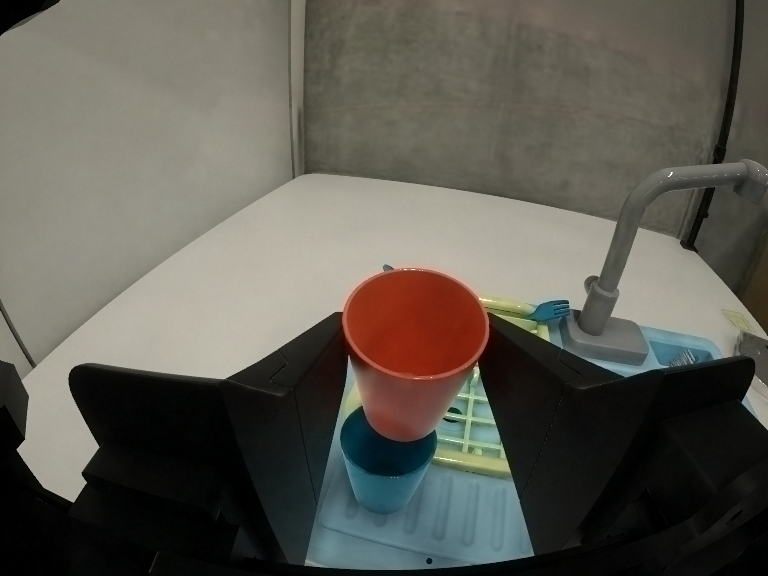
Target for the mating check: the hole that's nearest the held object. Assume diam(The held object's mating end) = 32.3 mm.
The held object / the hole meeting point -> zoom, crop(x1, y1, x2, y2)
crop(260, 200, 600, 540)
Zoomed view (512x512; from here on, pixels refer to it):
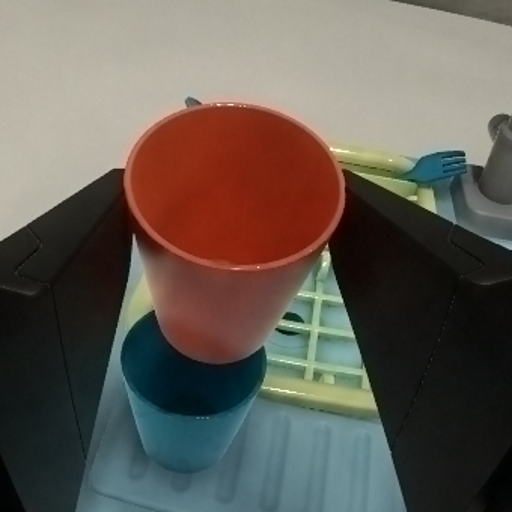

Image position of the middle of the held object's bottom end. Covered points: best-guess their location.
[216, 310]

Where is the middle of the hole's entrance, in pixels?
[194, 356]

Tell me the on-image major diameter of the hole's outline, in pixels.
138 px

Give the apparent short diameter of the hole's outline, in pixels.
111 px

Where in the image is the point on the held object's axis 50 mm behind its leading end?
[235, 185]

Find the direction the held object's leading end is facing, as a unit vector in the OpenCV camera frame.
[-0.03, 0.72, 0.69]

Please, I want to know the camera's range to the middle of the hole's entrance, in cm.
15.5 cm

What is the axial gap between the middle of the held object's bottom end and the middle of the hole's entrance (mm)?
17.6 mm

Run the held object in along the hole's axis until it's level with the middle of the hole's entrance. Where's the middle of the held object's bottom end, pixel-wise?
[211, 348]

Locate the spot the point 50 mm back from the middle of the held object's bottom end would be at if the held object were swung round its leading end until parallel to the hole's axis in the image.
[236, 152]

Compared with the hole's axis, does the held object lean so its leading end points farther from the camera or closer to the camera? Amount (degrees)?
Farther, 11°

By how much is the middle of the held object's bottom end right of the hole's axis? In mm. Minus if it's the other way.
4.5

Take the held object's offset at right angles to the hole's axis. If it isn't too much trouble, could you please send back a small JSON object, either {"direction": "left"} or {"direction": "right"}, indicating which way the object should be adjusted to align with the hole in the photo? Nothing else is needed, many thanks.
{"direction": "left"}

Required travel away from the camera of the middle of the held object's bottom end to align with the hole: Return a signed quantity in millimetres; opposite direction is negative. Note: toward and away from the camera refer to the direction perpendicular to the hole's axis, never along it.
-3.2
